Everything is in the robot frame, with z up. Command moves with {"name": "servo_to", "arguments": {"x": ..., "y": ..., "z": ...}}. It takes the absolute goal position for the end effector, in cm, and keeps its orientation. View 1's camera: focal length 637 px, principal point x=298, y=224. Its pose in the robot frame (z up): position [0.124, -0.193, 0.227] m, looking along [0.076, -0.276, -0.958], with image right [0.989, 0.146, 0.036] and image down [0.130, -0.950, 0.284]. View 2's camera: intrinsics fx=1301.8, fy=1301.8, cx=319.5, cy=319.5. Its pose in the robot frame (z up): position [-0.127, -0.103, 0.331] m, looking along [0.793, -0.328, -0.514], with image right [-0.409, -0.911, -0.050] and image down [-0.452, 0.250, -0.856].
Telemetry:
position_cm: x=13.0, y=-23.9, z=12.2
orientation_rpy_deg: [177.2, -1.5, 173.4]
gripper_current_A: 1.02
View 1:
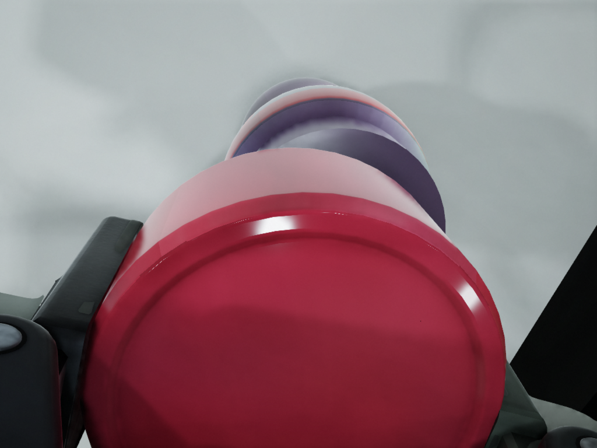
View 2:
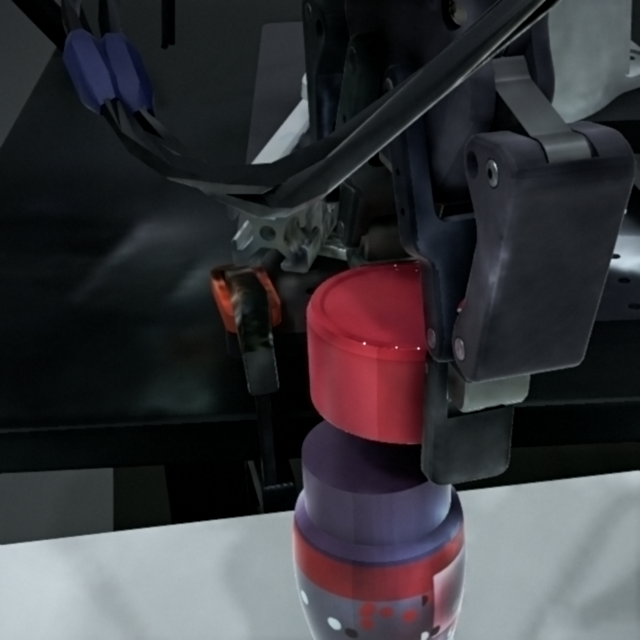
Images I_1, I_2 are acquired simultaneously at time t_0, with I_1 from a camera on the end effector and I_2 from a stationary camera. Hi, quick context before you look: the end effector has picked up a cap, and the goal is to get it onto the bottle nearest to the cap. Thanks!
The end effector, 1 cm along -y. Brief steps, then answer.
Now at x=13.0, y=-23.9, z=12.2
Move by x=0.0, y=-1.0, z=0.0
x: 13.0 + 0.0 = 13.0
y: -23.9 - 1.0 = -24.9
z: 12.2 + 0.0 = 12.2
So: {"name": "servo_to", "arguments": {"x": 13.0, "y": -24.9, "z": 12.2}}
